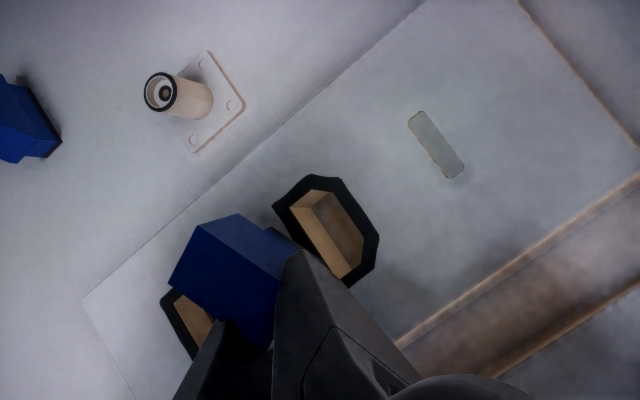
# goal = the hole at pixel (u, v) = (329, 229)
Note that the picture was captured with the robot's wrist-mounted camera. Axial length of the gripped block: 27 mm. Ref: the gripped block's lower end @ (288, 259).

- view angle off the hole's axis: 22 deg
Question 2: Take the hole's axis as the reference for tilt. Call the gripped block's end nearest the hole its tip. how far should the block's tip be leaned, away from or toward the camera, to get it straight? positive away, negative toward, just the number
-4°
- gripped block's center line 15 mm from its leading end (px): (258, 274)
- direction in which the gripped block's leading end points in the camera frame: [0.32, -0.10, 0.94]
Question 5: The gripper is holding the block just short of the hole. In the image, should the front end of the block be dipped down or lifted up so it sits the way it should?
down
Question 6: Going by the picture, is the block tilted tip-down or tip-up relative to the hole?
tip-up
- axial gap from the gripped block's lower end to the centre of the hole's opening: 3.5 mm
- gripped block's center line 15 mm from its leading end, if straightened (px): (252, 265)
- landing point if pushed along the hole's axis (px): (295, 258)
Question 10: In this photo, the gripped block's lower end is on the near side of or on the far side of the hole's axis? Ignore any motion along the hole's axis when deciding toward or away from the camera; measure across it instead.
far side
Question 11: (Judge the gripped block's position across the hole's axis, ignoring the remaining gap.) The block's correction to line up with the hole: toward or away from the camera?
Toward
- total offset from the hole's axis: 9.7 mm
